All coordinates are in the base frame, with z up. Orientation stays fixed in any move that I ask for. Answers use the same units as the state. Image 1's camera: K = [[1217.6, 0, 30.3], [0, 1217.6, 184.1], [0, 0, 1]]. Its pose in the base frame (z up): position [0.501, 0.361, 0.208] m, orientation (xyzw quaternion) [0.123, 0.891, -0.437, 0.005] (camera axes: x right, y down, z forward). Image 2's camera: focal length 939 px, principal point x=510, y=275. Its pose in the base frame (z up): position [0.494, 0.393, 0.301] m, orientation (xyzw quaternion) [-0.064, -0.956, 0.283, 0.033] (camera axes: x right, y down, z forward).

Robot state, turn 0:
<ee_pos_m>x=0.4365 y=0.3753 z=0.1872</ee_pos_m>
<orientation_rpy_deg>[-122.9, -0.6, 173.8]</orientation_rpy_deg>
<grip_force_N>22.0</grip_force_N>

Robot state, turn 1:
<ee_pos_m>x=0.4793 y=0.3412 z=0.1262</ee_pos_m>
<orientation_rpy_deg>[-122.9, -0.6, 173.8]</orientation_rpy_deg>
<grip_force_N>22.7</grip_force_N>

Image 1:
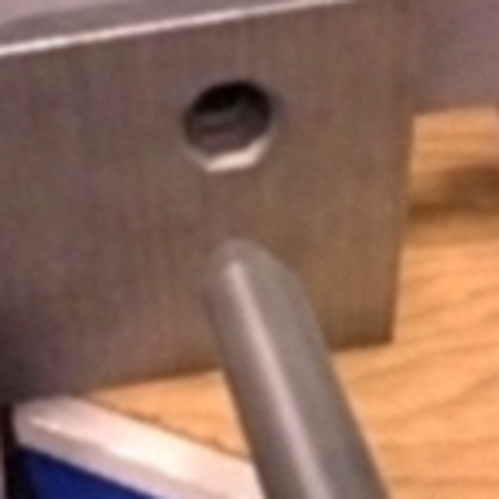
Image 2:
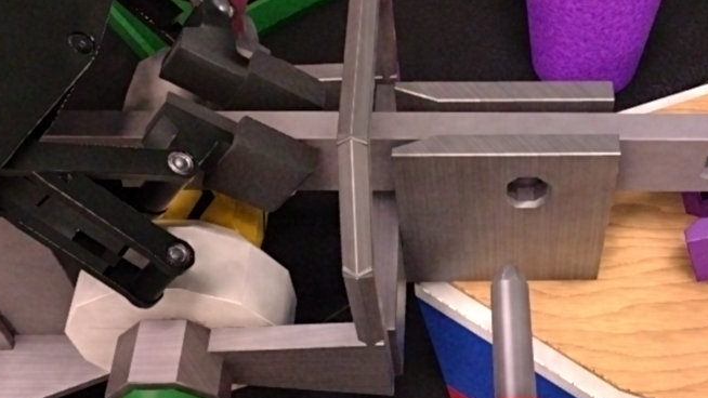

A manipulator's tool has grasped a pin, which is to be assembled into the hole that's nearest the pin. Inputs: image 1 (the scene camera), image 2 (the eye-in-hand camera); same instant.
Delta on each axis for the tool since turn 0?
x=0.0428 y=-0.0341 z=-0.0610

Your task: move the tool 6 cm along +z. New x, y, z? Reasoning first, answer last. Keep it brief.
Now at x=0.4793 y=0.3412 z=0.1262
Move by x=0.0000 y=0.0000 z=0.0600
x: 0.4793 + 0.0000 = 0.4793
y: 0.3412 + 0.0000 = 0.3412
z: 0.1262 + 0.0600 = 0.1862
Answer: x=0.4793 y=0.3412 z=0.1862

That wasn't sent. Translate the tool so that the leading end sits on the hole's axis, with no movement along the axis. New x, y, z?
x=0.4743 y=0.3418 z=0.1234
